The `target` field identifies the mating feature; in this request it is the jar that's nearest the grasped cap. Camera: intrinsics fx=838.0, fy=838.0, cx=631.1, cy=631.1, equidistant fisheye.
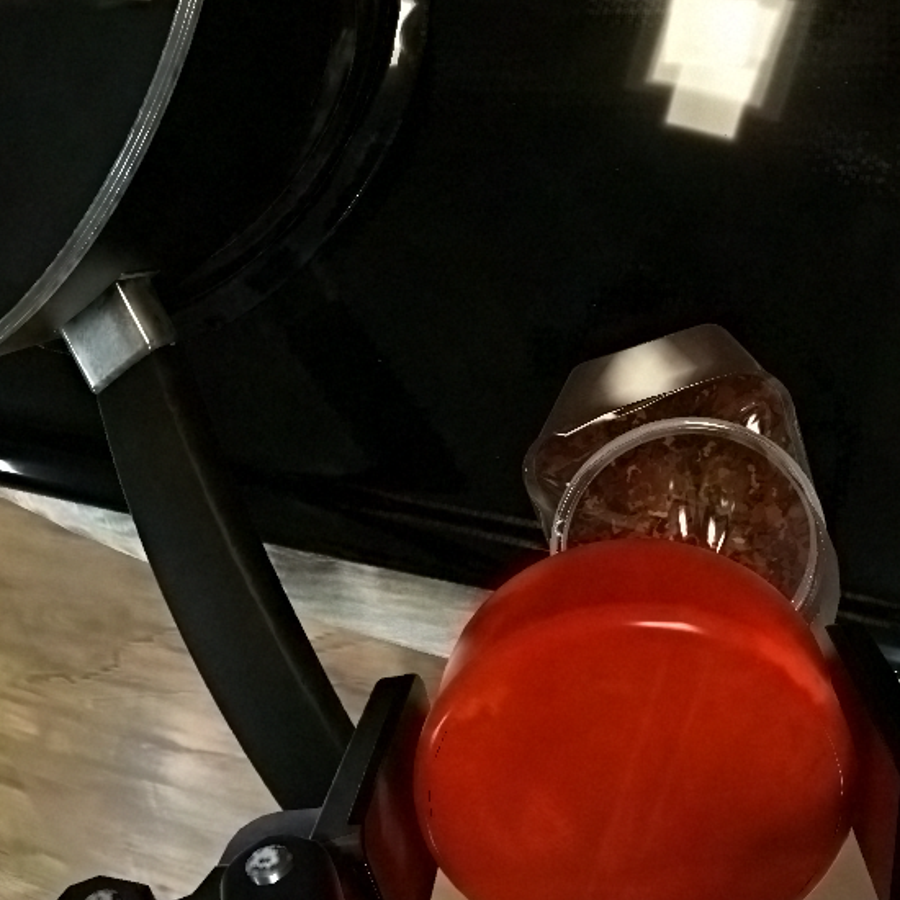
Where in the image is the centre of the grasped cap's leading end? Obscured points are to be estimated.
[635, 723]
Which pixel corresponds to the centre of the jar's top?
[696, 599]
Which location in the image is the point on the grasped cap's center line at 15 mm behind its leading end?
[634, 786]
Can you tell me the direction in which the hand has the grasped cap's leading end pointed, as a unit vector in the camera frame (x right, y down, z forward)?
[0.01, -0.44, 0.90]
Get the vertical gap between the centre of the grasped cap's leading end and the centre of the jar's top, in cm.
3.01
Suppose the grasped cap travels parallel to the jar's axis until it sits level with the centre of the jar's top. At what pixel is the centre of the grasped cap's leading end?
[635, 630]
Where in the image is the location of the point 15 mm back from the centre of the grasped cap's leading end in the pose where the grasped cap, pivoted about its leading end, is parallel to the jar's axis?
[634, 787]
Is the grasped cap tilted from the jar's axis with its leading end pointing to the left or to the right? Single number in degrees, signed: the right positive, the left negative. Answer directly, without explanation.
0
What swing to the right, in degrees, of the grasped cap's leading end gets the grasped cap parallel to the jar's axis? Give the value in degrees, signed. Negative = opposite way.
0
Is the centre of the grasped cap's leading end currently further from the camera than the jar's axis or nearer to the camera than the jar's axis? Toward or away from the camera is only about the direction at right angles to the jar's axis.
Further
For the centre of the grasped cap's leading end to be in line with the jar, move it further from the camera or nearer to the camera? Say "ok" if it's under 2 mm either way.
Nearer
